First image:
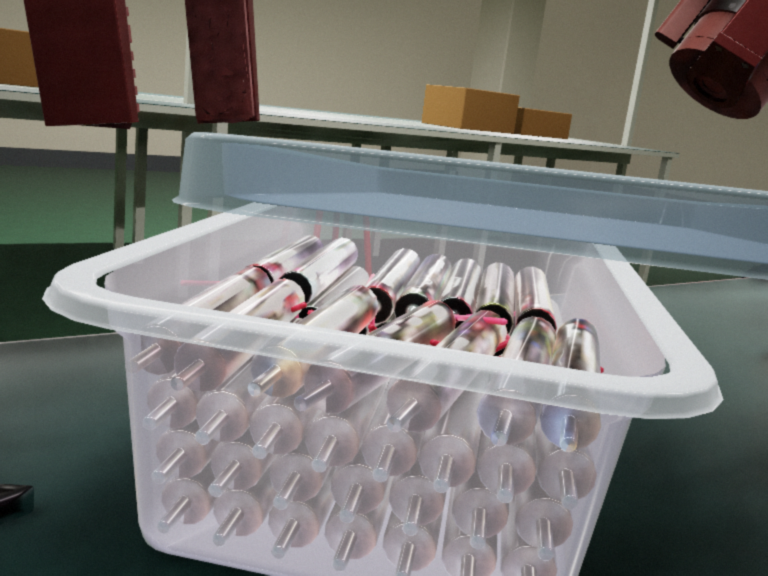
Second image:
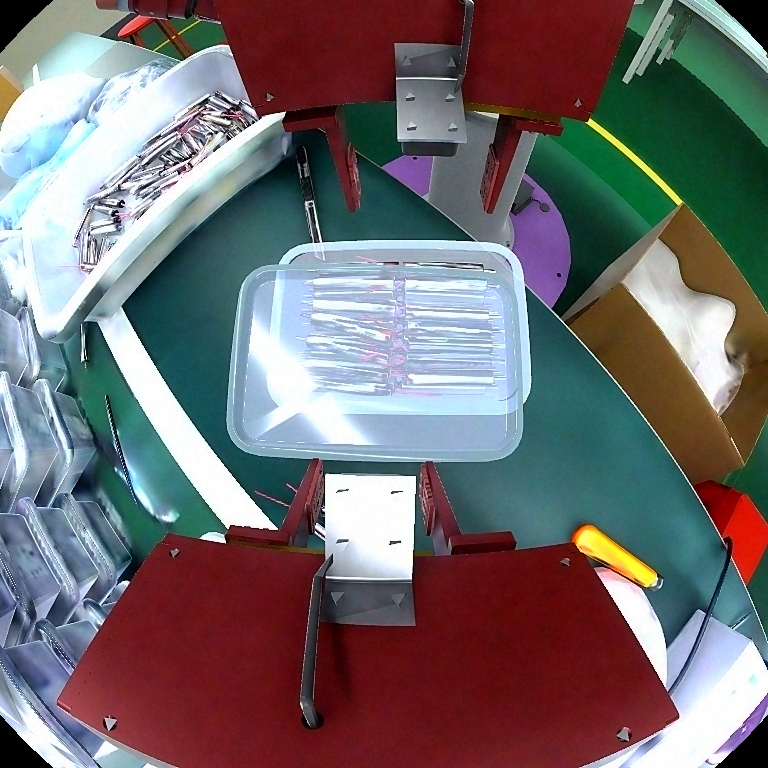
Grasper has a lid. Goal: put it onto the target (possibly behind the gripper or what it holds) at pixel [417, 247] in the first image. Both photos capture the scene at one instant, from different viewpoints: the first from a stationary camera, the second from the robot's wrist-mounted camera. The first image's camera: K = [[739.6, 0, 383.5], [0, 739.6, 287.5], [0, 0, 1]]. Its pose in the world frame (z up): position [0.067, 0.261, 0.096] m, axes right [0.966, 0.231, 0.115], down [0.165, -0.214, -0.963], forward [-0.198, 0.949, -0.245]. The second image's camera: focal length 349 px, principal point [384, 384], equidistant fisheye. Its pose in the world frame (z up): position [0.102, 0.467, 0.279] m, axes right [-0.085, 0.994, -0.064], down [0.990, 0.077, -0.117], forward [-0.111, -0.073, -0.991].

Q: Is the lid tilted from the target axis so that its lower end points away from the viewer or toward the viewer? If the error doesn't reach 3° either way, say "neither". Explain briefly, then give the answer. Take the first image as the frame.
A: Lower end at [537, 223]
10 mm back along its center line: [542, 182]
If it were straight, that would be at [543, 183]
The difference has a component of 0.5 px away from the viewer
At about 0.46 px/mm, that's 0.5 / 0.46 = 1.1 mm
Its rear end leans asin(1.1 / 10) = 6° that way, so its lower end points toward the viewer
=> Toward
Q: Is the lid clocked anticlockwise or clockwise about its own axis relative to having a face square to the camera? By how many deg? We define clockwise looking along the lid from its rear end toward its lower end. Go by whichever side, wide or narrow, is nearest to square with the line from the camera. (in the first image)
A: Anticlockwise, 3°
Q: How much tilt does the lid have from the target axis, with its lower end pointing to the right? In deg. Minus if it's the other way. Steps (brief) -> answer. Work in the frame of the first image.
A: Lower end at [537, 223]
10 mm back along its center line: [542, 182]
If it were straight, that would be at [543, 183]
The difference has a component of 0.8 px to the left
At about 4.17 px/mm, that's 0.8 / 4.17 = 0.2 mm
Its rear end leans asin(0.2 / 10) = 1° that way, so its lower end points to the right
=> 1
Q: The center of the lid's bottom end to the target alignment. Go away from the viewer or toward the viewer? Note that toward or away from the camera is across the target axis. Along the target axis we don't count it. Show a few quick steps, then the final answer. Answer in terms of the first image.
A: The first image: lower end at [537, 223], target at [417, 247]
The second image: lower end at [376, 360], target at [398, 319]
Let g be the gap along the axis, d the offset away from the first image's camera, and s the offset to the right in the first image
s ≈ 29.4 mm
In the first image it looks 9.6 mm out along the axis: 0.98 g + 0.19 d - 0.01 s = 9.6
In the second image it looks -14.9 mm across the axis (right is positive): 1.0 d - 0.06 s = -14.9
Solving: g = 12.6 mm, d = -13.1 mm
=> Away
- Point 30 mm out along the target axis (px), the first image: [432, 136]
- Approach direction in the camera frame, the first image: [-0.11, 0.96, 0.25]
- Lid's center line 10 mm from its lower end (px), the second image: [377, 356]
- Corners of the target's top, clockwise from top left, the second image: [279, 245], [519, 243], [532, 412], [264, 409]
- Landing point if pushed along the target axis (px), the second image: [378, 363]
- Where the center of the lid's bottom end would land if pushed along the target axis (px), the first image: [528, 273]
